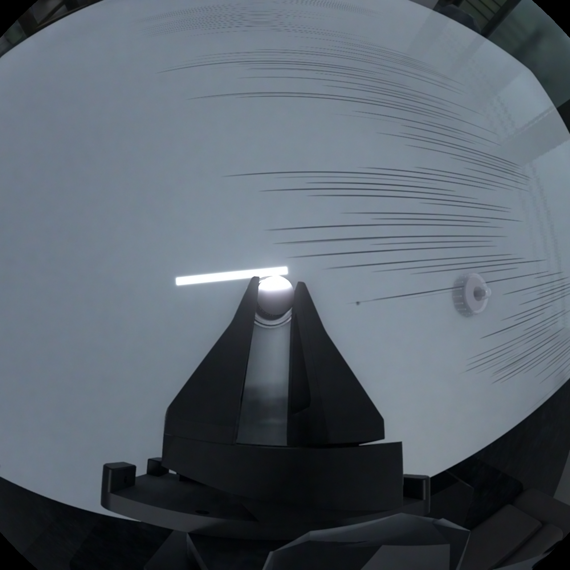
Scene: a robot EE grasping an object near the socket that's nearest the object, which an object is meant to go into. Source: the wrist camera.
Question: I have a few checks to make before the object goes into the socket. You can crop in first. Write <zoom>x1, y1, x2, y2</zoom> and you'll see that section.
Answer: <zoom>230, 240, 330, 340</zoom>
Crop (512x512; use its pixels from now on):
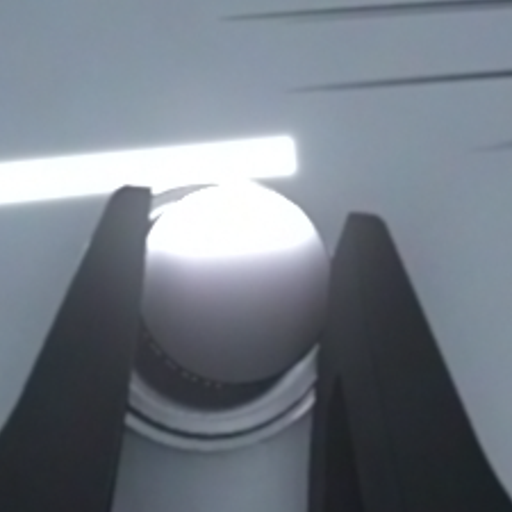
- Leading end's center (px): (232, 287)
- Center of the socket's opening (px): (212, 308)
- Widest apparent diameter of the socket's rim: 219 px
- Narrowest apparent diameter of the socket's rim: 214 px
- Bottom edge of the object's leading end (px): (232, 387)
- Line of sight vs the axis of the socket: 5°
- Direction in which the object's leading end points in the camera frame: [-0.13, 0.12, 0.98]
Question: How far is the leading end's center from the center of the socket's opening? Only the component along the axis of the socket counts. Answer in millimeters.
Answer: Unclear when looking along the axis: roughly 0 to 9 mm. A side view would settle it.
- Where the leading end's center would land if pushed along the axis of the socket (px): (230, 289)
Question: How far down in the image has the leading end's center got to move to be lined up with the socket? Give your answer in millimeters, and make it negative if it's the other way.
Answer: +2.0
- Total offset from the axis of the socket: 2.7 mm
